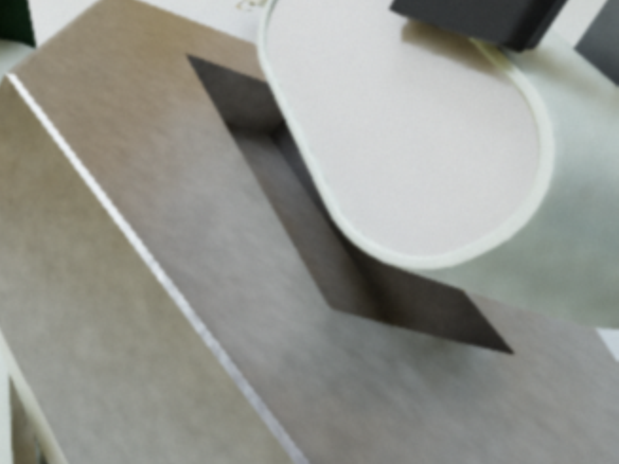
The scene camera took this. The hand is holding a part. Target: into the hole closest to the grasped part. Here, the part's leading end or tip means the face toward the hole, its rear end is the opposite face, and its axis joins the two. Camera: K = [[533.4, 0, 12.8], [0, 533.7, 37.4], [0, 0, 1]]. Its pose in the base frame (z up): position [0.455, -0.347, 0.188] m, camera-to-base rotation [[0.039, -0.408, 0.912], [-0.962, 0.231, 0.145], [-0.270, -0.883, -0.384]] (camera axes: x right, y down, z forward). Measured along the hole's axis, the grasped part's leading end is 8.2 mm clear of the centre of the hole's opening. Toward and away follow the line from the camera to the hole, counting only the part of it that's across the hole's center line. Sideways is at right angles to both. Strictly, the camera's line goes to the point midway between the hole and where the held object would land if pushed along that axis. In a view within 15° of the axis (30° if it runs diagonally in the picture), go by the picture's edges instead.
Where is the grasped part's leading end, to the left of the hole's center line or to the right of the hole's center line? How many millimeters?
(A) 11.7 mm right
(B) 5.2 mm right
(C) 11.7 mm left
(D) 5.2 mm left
B
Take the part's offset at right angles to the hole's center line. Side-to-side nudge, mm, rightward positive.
-5.2 mm
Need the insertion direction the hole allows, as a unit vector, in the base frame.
[0.09, 0.62, -0.78]
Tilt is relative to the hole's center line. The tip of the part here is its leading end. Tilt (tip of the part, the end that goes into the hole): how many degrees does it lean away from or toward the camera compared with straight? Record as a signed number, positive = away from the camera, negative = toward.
5°
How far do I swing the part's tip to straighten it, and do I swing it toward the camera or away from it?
5°, toward the camera
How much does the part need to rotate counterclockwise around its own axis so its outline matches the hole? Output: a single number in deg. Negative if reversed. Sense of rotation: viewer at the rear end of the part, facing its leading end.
1
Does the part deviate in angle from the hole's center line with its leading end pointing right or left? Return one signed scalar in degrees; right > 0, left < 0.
-8
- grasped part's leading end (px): (362, 158)
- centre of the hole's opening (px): (313, 170)
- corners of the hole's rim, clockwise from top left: (184, 52), (304, 95), (517, 357), (330, 310)
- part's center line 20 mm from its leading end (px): (440, 103)
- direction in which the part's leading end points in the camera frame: [-0.40, 0.70, 0.59]
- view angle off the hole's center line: 68°
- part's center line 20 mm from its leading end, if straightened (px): (429, 92)
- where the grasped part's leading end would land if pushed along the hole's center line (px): (337, 183)
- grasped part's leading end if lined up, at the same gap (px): (337, 145)
